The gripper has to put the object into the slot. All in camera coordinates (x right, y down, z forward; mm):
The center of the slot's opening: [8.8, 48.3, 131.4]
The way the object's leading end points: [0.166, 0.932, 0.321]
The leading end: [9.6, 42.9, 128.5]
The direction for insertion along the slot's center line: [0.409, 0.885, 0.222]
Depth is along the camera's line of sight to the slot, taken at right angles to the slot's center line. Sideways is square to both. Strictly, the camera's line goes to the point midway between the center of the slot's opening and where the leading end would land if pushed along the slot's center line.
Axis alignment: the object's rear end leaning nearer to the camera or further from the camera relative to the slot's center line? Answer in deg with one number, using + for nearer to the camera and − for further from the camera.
8
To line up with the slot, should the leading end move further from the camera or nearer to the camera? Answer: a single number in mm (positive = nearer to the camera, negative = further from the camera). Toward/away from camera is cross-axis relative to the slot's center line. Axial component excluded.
-2.1
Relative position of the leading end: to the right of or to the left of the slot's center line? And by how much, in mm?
Right, 2.7 mm
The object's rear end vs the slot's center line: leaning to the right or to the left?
Right
